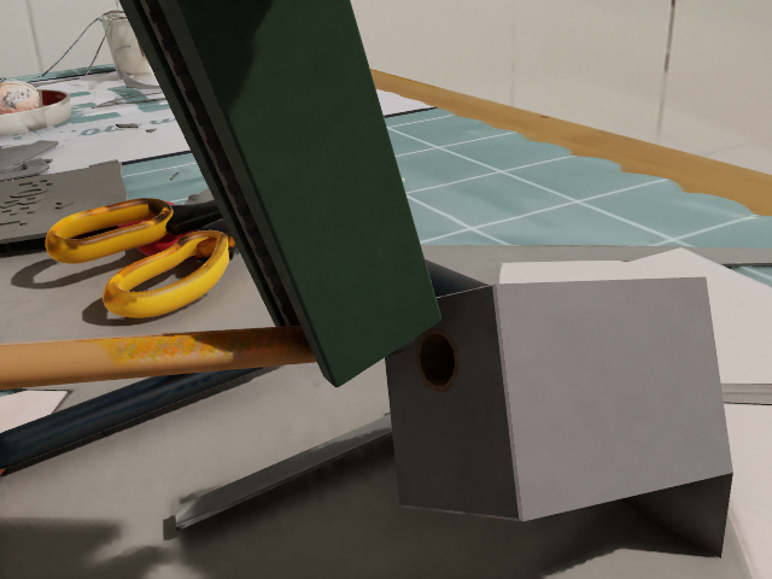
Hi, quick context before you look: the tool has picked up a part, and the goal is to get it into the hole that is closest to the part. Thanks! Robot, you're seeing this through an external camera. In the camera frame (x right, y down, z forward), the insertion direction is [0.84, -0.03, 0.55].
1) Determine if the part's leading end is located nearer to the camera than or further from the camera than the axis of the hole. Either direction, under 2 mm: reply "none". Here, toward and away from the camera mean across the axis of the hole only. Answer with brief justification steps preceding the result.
Leading end at [406, 336], hole at [436, 359]
Gap along the axis ≈ 6.5 mm
Pushed straight in, it lands at [433, 334]
Its miss has a component of 1.0 px further from the camera
Scale that way ≈ 3.01 px/mm
Offset = 1.0 / 3.01 = 0.3 mm
Answer: none
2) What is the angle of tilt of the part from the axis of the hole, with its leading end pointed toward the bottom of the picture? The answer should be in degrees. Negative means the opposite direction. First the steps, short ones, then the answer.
Leading end at [406, 336]
50 mm back along its center line: [151, 352]
If it were straight, that would be at [152, 354]
The difference has a component of 2.1 px toward the top of the picture
At about 6.17 px/mm, that's 2.1 / 6.17 = 0.3 mm
Its rear end leans asin(0.3 / 50) = 0° that way
Answer: 0
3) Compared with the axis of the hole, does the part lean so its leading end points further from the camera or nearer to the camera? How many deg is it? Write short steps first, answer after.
Leading end at [406, 336]
50 mm back along its center line: [151, 352]
If it were straight, that would be at [152, 354]
The difference has a component of 0.7 px further from the camera
At about 2.0 px/mm, that's 0.7 / 2.0 = 0.4 mm
Its rear end leans asin(0.4 / 50) = 0° that way
Answer: 0°
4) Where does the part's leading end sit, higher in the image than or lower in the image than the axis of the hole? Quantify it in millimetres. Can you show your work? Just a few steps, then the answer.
Leading end at [406, 336], hole at [436, 359]
Gap along the axis ≈ 6.5 mm
Pushed straight in, it lands at [433, 334]
Its miss has a component of 25.5 px toward the top of the picture
Scale that way ≈ 5.09 px/mm
Offset = 25.5 / 5.09 = 5.0 mm
Answer: 5.0 mm higher
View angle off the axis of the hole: 54°
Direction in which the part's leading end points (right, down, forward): [0.84, -0.02, 0.54]
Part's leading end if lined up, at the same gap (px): [409, 362]
